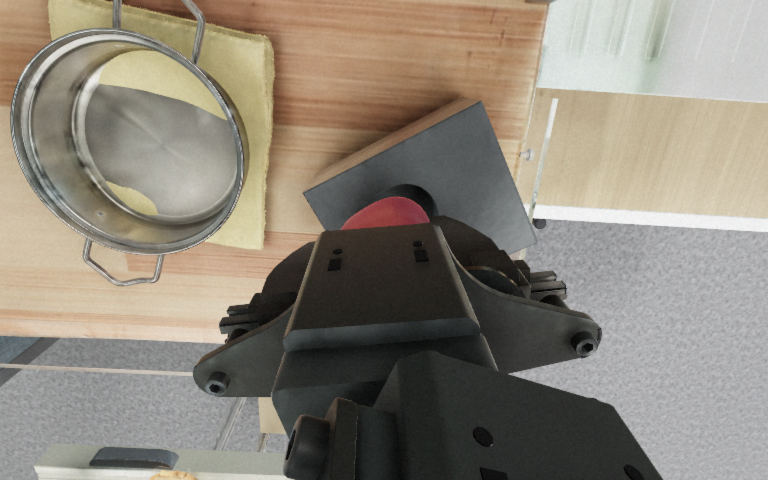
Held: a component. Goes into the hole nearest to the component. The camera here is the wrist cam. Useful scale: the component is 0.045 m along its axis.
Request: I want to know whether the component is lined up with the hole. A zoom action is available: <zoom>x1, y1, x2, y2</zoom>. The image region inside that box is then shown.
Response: <zoom>300, 120, 520, 340</zoom>
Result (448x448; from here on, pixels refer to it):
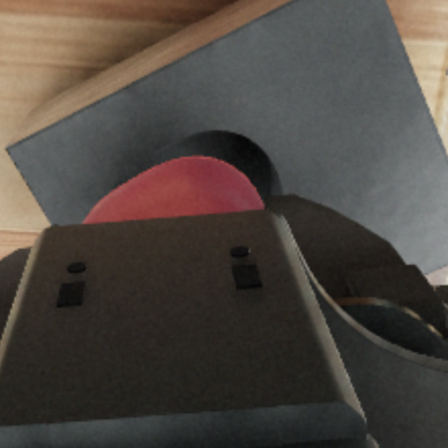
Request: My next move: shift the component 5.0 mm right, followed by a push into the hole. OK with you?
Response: Yes. It's already straight, so go ahead.
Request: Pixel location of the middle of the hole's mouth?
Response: [198, 221]
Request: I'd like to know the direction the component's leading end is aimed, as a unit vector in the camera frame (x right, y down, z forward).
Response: [-0.01, -0.37, 0.93]
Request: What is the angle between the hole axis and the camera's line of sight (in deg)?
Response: 20
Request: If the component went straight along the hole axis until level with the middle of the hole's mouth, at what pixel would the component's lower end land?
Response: [177, 223]
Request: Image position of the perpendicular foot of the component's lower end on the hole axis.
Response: [202, 250]
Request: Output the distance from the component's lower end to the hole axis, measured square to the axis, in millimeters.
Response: 5.0
